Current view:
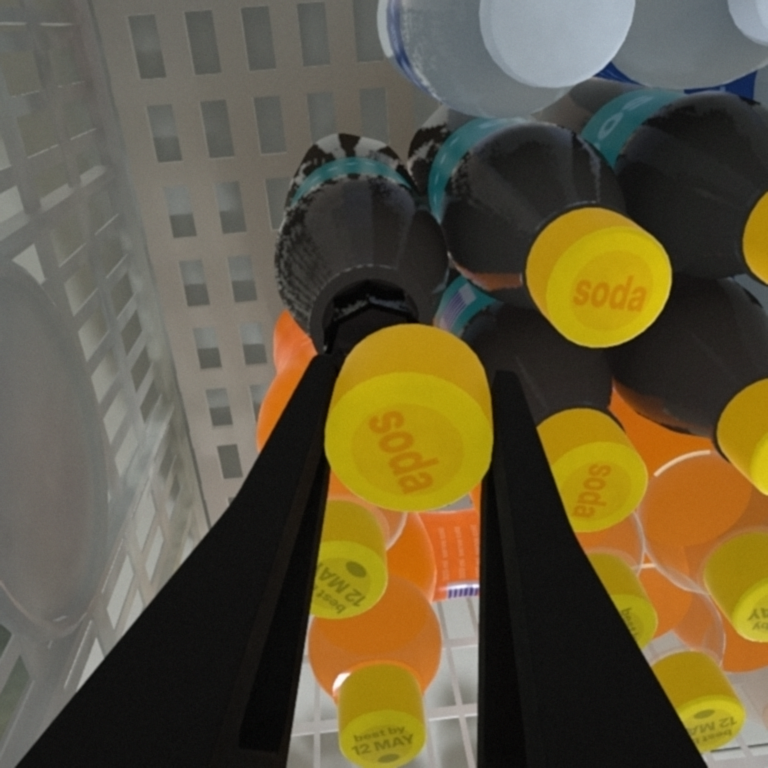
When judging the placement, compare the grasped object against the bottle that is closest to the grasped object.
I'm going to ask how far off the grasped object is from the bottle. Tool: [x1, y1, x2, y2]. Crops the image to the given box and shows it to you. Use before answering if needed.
[270, 180, 560, 470]
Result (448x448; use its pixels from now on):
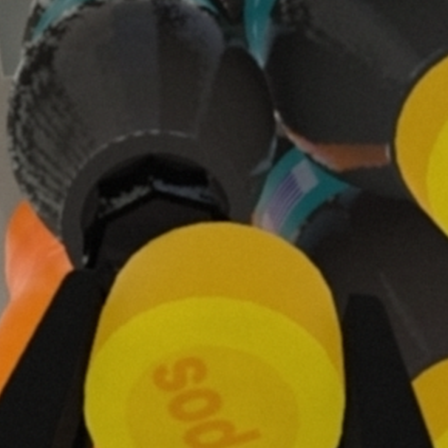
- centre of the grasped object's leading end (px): (220,327)
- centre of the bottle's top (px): (163,264)
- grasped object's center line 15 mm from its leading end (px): (214,397)
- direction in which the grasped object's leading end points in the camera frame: [0.08, -0.49, 0.87]
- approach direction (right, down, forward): [-0.08, -0.45, 0.89]
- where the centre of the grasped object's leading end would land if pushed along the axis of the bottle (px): (197,236)
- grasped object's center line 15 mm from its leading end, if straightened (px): (236,391)
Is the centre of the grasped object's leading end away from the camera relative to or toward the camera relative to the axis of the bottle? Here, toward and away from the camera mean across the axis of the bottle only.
toward
